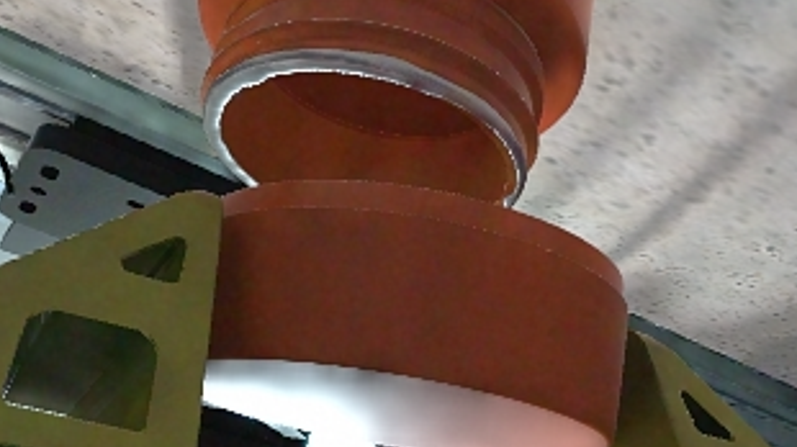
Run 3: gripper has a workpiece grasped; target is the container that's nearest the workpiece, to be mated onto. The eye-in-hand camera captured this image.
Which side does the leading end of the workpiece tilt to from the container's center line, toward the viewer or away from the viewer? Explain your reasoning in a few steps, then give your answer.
If it were straight, the workpiece would be seen about 65° from end-on
It's seen about 73° from end-on
Its back end leans 73 - 65 = 8° away from the viewer, so its leading end points toward the viewer
Answer: Toward

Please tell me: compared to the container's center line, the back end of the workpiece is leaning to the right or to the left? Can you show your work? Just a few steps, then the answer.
Leading end at (411, 263)
10 mm back along its center line: (398, 345)
If it were straight, that would be at (395, 341)
The difference has a component of 3.8 px to the right
At about 8.72 px/mm, that's 3.8 / 8.72 = 0.4 mm
Its back end leans asin(0.4 / 10) = 2° that way, so its leading end points to the left
Answer: Right

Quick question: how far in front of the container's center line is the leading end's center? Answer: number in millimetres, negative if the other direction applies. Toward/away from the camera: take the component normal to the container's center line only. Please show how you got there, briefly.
Leading end at (411, 263), container at (362, 160)
Gap along the axis ≈ 12.2 mm
Pushed straight on, it lands at (430, 176)
Its miss has a component of 0.6 px away from the viewer
Scale that way ≈ 4.0 px/mm
Offset = 0.6 / 4.0 = 0.2 mm
Answer: -0.2
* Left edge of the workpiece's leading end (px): (204, 226)
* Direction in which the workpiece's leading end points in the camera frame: [0.15, -0.91, 0.39]
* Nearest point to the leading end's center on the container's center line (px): (340, 247)
